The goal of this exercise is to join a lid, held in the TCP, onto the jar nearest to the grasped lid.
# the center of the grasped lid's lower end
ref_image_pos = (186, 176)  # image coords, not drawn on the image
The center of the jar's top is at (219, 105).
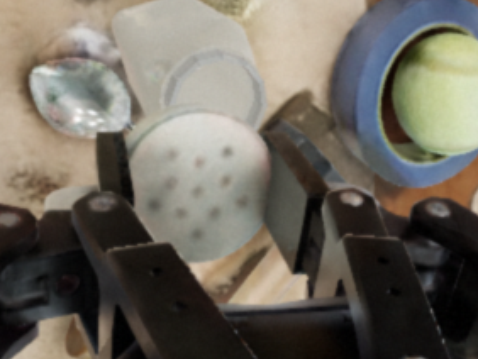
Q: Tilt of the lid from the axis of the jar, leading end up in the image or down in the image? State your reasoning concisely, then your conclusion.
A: Leading end at (186, 176)
10 mm back along its center line: (194, 184)
If it were straight, that would be at (195, 191)
The difference has a component of 7.4 px up in the image
At about 3.5 px/mm, that's 7.4 / 3.5 = 2.1 mm
Its tail end leans asin(2.1 / 10) = 12° that way, so its leading end points down in the image
Answer: down
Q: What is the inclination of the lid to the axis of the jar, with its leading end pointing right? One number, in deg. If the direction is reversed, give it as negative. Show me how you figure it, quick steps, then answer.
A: Leading end at (186, 176)
10 mm back along its center line: (194, 184)
If it were straight, that would be at (195, 191)
The difference has a component of 1.9 px left
At about 3.74 px/mm, that's 1.9 / 3.74 = 0.5 mm
Its tail end leans asin(0.5 / 10) = 3° that way, so its leading end points right
Answer: 3
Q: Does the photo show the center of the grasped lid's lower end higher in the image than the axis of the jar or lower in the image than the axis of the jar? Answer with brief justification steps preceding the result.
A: Leading end at (186, 176), jar at (219, 105)
Gap along the axis ≈ 46.1 mm
Pushed straight on, it lands at (155, 119)
Its miss has a component of 13.0 px down in the image
Scale that way ≈ 2.79 px/mm
Offset = 13.0 / 2.79 = 4.7 mm
Answer: lower
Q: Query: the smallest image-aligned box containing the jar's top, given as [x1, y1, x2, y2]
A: [169, 55, 267, 153]
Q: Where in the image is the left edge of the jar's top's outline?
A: (168, 106)
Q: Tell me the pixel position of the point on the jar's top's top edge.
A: (222, 54)
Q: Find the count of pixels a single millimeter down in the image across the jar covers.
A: 2.8
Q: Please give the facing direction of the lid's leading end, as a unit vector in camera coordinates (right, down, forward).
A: [-0.04, -0.16, 0.99]
